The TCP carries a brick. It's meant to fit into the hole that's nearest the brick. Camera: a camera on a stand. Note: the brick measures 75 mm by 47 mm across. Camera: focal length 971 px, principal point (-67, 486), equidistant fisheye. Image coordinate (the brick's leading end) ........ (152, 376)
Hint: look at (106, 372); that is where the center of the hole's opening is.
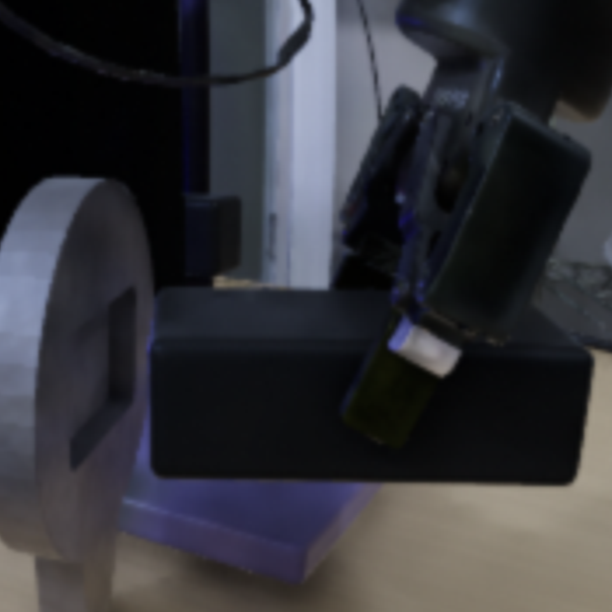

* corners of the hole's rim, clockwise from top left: (69, 335), (136, 282), (134, 401), (70, 476)
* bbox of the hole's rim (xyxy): [69, 282, 136, 476]
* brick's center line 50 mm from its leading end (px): (296, 377)
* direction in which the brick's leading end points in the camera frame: [-0.96, -0.02, 0.26]
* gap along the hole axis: 18.8 mm
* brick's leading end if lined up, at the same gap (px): (157, 378)
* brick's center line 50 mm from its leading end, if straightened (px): (295, 393)
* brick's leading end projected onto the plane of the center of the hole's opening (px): (100, 370)
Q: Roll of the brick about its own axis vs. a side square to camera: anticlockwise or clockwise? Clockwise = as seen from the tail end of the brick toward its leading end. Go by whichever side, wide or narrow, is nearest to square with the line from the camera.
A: anticlockwise
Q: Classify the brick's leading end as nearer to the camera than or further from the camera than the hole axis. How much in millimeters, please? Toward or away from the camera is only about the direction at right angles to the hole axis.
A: Can't tell exactly from this view: somewhere between 10.0 mm nearer and 8.0 mm further. I'd look again from closer, or from another side.
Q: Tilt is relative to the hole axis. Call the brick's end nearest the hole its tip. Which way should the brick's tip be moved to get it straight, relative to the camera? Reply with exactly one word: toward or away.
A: away
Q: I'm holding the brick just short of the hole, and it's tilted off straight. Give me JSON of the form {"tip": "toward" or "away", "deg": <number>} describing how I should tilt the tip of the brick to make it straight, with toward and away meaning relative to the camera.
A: {"tip": "away", "deg": 11}
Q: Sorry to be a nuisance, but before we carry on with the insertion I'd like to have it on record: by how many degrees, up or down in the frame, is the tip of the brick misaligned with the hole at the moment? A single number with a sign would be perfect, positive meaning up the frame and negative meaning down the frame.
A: -6°
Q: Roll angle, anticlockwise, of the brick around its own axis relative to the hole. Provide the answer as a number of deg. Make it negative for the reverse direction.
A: 0
